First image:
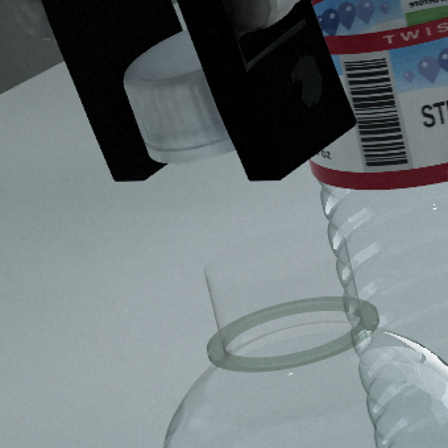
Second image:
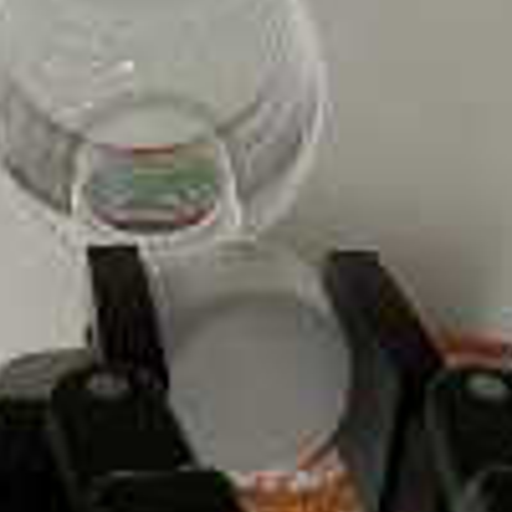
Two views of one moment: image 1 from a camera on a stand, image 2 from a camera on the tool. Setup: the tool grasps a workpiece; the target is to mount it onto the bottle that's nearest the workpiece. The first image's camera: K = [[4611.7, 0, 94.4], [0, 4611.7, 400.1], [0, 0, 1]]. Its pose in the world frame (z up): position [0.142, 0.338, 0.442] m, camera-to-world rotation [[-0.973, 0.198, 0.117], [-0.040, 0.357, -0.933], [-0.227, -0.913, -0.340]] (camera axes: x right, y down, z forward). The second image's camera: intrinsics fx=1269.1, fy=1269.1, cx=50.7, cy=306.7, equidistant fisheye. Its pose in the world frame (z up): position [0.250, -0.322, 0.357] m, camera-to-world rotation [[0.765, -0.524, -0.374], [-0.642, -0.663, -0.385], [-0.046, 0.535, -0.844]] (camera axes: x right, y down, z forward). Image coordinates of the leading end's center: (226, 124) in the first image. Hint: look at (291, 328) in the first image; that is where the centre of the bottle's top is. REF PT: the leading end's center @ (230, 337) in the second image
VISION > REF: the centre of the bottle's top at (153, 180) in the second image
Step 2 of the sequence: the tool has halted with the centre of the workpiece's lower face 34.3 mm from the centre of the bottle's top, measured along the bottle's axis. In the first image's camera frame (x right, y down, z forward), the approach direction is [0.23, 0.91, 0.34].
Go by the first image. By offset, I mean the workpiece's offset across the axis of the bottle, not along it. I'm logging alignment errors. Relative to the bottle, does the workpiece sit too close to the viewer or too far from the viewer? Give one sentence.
It sits too far from the viewer.

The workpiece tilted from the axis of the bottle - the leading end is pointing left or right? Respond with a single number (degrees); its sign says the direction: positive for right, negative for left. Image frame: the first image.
7
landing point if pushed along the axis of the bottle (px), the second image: (214, 216)

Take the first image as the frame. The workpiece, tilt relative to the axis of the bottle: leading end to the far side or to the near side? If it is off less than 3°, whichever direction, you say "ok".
ok
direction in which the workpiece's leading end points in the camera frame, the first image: [0.35, 0.87, 0.36]
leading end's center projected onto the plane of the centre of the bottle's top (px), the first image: (269, 311)
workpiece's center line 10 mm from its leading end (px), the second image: (242, 373)
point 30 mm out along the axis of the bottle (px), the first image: (253, 163)
